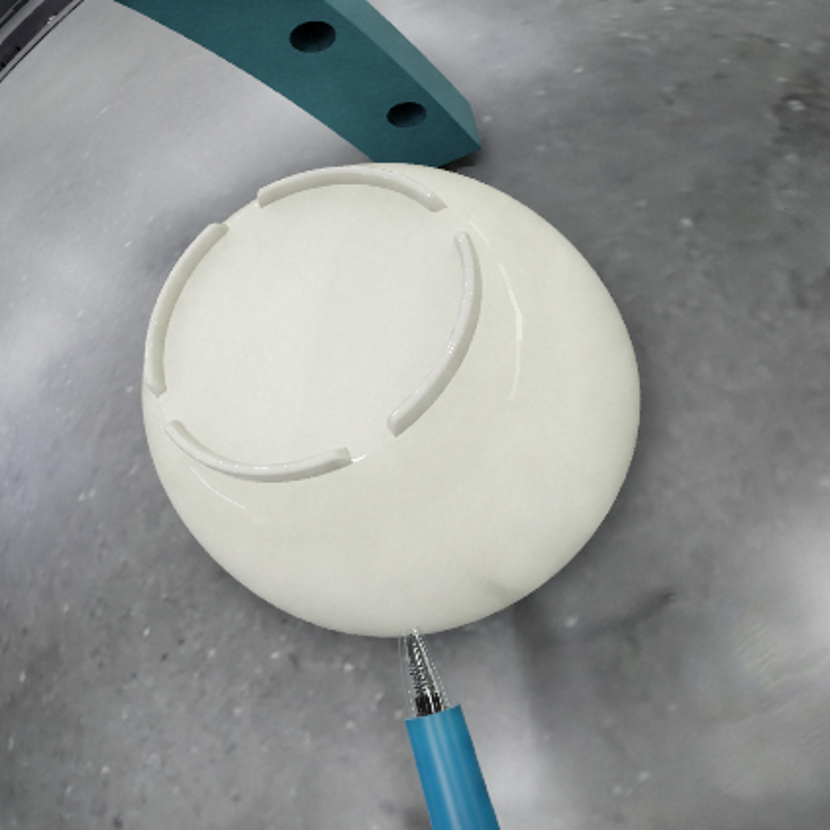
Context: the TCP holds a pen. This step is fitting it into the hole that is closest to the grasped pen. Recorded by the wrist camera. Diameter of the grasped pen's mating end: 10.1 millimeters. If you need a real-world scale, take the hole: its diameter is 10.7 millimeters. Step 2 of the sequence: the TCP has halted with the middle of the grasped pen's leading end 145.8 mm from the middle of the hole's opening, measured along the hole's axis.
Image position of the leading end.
(407, 628)
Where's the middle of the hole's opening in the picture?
(312, 37)
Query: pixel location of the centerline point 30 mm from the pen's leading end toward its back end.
(456, 796)
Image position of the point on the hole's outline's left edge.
(289, 40)
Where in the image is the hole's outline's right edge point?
(336, 34)
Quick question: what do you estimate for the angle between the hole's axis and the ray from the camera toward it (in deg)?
34 degrees
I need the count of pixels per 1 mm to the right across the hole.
4.4
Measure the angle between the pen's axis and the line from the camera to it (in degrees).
88 degrees
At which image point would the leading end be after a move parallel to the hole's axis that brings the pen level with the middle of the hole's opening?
(332, 51)
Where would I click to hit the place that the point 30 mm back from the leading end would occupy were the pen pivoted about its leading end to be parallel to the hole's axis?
(430, 803)
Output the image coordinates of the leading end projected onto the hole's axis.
(382, 629)
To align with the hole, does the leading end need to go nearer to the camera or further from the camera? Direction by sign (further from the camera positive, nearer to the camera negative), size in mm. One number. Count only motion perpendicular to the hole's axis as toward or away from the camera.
-5.8
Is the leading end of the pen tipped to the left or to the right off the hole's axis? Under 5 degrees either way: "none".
left
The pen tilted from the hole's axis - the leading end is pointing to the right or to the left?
left
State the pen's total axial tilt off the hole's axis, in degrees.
9 degrees
